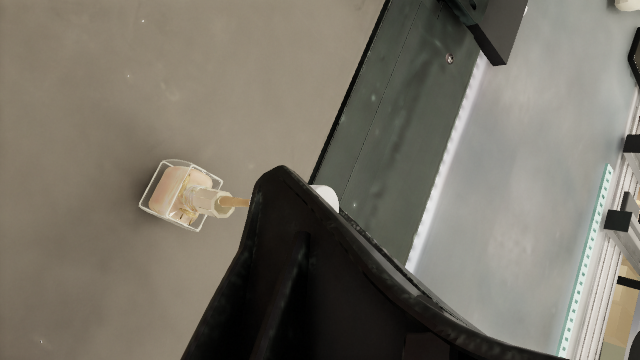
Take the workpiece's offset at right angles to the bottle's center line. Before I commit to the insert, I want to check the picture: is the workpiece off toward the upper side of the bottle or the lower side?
It's off toward the upper side in the picture.
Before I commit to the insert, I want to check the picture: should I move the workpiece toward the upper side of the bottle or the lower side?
Move it toward the lower side in the picture.
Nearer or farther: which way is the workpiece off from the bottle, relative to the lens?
Nearer
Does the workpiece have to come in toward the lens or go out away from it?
out
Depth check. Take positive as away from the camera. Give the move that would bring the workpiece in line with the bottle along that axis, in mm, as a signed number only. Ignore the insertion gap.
+3.0
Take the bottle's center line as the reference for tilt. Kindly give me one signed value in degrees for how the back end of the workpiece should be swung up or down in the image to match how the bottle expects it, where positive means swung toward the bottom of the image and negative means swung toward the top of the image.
+5°
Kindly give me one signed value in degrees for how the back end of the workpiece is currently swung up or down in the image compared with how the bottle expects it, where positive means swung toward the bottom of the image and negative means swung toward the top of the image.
-5°
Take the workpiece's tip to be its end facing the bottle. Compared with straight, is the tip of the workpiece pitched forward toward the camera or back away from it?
The tip is pitched forward toward the camera.
